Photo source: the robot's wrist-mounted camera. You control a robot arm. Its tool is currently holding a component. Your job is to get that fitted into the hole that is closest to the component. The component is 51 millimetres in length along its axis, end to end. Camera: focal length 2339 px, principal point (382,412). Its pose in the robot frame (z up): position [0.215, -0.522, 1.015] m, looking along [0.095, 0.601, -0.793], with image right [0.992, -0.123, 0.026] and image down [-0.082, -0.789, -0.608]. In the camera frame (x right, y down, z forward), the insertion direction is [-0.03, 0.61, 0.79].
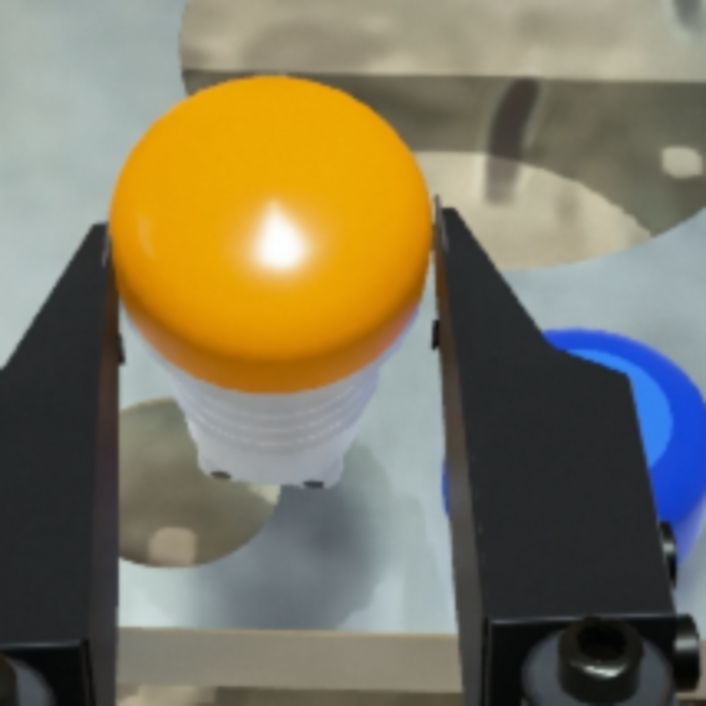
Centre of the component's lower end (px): (274,437)
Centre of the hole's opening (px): (174,480)
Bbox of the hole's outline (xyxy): [69, 397, 279, 568]
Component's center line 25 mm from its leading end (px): (272,330)
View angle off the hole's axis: 36°
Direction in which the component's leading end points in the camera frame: [-0.04, 0.40, 0.91]
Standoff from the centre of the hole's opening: 3.1 mm
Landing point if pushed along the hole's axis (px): (274,455)

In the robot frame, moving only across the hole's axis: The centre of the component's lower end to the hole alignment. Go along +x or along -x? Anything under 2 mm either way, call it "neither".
-x

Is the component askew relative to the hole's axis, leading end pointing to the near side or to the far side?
Far side

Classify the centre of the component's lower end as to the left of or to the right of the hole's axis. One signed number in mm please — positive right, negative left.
10.3

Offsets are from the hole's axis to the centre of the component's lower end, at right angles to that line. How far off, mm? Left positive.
-10.3 mm

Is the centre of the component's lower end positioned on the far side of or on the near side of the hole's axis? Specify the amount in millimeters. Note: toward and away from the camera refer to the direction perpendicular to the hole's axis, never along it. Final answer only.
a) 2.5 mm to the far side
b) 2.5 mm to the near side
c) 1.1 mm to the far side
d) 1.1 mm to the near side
a

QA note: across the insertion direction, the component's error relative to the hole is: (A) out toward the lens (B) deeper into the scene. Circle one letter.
B

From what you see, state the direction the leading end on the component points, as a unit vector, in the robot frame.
[0.02, 0.23, -0.97]

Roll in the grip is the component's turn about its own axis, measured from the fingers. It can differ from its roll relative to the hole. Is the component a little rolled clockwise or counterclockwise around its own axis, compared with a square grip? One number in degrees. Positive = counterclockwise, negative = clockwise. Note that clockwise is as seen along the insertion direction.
-8

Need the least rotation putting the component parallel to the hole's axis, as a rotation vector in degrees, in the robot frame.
[-14, 1, 0]

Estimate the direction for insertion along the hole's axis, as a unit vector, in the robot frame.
[0.00, 0.00, -1.00]

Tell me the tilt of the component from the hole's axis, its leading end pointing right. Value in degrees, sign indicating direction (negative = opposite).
0

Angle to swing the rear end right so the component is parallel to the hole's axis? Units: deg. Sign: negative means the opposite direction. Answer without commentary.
0
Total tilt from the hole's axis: 14°
